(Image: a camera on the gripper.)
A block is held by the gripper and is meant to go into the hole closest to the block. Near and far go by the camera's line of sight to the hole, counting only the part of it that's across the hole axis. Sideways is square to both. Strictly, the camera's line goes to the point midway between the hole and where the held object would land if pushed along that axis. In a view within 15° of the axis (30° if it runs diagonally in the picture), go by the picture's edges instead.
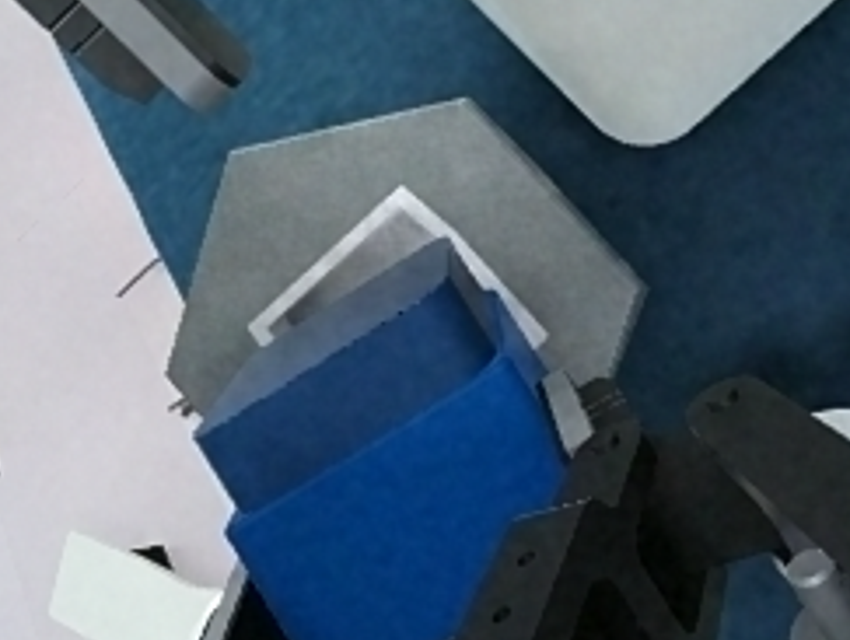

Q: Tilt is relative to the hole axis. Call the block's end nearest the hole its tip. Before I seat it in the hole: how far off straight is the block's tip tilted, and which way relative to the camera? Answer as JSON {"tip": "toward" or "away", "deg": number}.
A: {"tip": "away", "deg": 3}
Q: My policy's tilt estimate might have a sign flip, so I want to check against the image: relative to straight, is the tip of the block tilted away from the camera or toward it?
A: The tip is tilted away from the camera.
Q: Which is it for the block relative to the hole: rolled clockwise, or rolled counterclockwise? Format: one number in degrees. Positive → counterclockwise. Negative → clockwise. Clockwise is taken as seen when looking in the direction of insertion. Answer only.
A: -10
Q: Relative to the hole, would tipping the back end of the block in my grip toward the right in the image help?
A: No
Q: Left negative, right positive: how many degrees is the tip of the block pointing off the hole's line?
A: -4°
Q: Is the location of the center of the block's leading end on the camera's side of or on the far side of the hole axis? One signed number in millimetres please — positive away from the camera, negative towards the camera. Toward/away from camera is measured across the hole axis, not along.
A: -11
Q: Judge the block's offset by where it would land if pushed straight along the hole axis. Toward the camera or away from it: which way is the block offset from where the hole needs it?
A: Toward
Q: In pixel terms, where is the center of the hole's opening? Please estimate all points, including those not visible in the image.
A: (391, 333)
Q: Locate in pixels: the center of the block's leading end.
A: (407, 384)
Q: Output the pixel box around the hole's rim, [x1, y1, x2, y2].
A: [261, 200, 527, 465]
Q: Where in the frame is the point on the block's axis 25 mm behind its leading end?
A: (403, 421)
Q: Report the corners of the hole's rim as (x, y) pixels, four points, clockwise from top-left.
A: (261, 332), (405, 200), (527, 335), (377, 465)
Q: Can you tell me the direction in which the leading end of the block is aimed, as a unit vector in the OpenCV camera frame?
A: [0.08, -0.01, 1.00]
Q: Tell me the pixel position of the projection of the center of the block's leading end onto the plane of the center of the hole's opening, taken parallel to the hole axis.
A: (433, 317)
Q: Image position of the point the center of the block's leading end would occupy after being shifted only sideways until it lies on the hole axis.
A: (354, 405)
